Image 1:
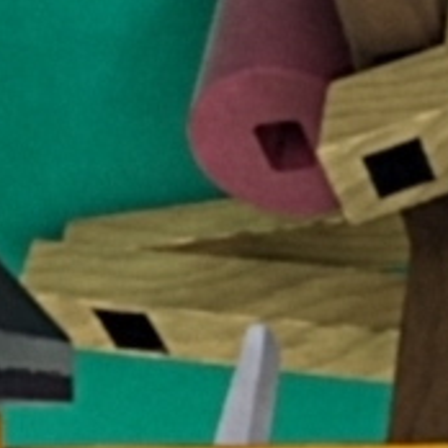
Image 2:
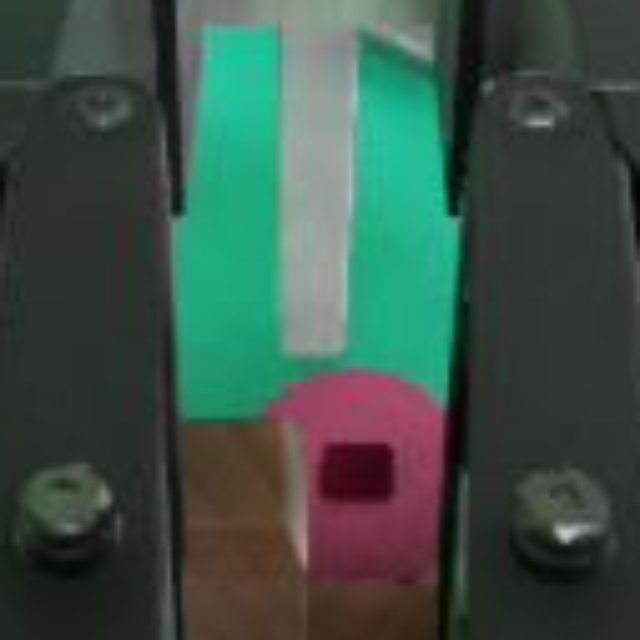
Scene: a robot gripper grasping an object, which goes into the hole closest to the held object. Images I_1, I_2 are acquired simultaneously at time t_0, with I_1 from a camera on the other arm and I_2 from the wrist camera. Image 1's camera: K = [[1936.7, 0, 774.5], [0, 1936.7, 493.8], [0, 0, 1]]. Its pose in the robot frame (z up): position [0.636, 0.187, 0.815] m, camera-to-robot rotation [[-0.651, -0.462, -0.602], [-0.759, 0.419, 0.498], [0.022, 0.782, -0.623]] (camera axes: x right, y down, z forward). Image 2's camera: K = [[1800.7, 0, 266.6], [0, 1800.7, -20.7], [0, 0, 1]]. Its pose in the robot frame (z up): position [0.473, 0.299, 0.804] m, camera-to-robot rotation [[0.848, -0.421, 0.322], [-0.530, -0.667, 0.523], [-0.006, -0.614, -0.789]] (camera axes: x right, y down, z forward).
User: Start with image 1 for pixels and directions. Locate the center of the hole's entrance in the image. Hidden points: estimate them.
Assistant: (285, 146)
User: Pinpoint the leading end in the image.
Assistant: (265, 337)
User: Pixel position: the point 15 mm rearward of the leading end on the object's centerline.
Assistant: (248, 416)
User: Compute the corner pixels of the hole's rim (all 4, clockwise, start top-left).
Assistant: (250, 125), (298, 118), (320, 166), (273, 173)
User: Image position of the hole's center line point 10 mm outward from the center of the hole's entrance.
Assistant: (276, 190)
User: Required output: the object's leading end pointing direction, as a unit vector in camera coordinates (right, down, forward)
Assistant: [0.01, -0.79, 0.62]
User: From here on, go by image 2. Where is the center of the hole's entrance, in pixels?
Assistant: (355, 472)
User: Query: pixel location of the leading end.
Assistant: (311, 345)
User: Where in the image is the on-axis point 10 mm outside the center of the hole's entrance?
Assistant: (358, 439)
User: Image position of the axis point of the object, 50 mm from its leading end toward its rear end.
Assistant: (315, 78)
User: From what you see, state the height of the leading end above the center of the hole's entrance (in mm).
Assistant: 35 mm
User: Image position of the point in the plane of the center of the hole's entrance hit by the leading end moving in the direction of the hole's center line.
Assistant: (307, 469)
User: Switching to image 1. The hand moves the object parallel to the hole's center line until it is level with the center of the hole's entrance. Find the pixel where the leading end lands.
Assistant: (297, 175)
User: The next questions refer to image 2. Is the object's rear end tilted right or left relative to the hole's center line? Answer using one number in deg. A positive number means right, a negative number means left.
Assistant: -0.5
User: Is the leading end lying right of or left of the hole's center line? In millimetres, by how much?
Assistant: left, 6 mm
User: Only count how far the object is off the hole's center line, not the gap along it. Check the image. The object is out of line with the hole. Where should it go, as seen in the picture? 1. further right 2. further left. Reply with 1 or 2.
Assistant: 1
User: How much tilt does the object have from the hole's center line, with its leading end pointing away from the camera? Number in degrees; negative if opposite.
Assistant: -1.6
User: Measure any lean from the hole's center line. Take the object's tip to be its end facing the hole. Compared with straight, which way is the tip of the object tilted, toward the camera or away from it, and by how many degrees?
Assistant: Toward the camera, 1.6°
